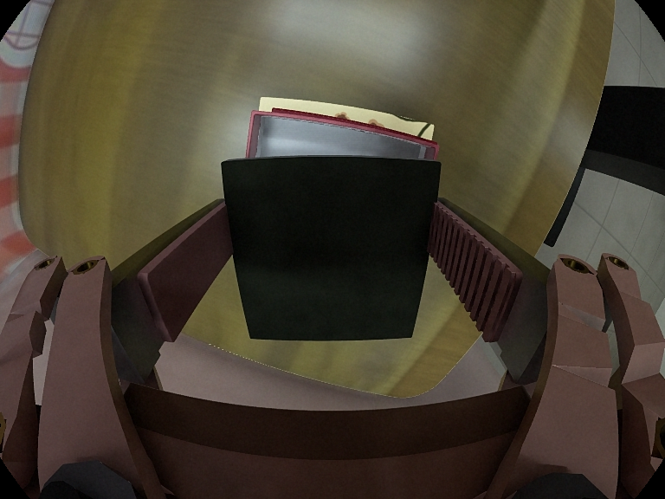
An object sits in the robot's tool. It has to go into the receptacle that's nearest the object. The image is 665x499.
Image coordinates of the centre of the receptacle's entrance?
[330, 219]

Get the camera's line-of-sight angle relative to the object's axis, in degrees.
27

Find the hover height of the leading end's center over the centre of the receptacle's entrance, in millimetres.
14.9

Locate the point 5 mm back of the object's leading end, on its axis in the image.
[331, 261]

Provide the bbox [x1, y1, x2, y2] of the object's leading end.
[227, 159, 434, 328]

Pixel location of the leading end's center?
[331, 256]

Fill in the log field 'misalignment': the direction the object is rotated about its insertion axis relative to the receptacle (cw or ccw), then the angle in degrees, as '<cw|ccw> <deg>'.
ccw 10

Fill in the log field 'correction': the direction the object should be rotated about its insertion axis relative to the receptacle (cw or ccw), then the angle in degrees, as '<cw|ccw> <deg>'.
cw 10

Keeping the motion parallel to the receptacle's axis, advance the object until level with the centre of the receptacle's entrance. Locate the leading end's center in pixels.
[330, 242]

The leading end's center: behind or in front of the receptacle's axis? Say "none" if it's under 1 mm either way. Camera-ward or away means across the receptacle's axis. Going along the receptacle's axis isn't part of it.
behind

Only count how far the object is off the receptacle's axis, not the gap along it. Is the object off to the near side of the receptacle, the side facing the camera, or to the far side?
far

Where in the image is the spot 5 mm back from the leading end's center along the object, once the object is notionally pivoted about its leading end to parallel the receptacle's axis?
[331, 261]

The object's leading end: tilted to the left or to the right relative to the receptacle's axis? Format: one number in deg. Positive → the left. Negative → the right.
0

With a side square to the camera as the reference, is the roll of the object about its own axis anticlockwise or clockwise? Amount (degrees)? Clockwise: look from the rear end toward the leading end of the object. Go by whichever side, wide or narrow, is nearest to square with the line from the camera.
1 deg clockwise

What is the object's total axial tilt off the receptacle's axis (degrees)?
2
